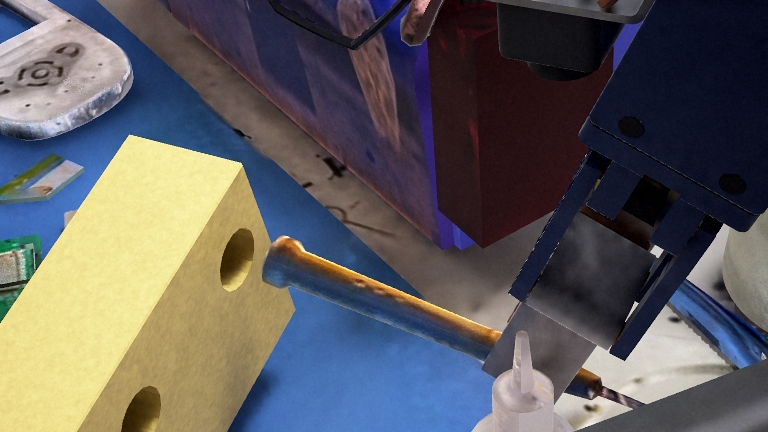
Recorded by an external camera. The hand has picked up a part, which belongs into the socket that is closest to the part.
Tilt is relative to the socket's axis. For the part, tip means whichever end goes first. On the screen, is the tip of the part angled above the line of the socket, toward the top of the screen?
Yes
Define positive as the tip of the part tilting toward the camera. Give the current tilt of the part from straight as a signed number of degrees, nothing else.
9
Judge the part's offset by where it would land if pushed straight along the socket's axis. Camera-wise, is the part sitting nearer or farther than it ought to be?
farther
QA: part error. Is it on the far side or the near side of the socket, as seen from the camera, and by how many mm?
Far side, 4.6 mm
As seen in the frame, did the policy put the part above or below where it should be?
Above
